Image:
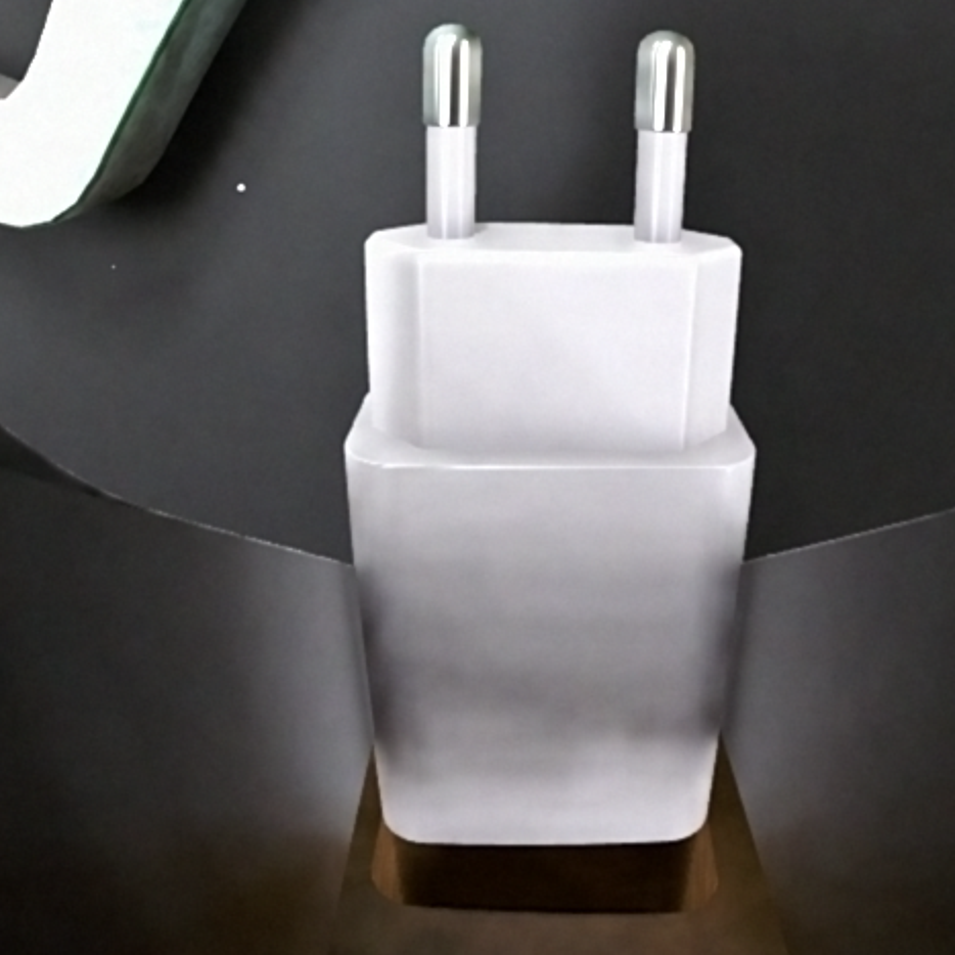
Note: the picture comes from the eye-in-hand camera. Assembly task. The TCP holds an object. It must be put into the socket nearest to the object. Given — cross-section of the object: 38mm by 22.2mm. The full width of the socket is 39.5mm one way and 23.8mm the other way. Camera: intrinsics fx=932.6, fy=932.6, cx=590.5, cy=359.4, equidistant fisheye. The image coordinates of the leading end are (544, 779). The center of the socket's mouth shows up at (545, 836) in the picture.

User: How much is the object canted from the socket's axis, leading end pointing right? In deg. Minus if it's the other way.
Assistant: 1
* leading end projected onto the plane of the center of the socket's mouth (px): (543, 798)

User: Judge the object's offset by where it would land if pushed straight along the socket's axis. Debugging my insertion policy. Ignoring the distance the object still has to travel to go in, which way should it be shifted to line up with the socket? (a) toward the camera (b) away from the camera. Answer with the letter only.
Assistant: a

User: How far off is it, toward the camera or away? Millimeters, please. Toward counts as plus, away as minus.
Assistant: -6.4 mm

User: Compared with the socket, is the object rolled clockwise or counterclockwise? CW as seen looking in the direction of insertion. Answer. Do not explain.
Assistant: counterclockwise

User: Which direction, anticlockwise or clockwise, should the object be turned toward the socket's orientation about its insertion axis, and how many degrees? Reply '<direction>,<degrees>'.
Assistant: clockwise,2
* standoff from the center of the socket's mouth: 3.5 mm
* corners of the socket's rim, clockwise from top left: (393, 760), (698, 770), (723, 911), (364, 902)
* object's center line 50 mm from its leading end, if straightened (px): (557, 398)
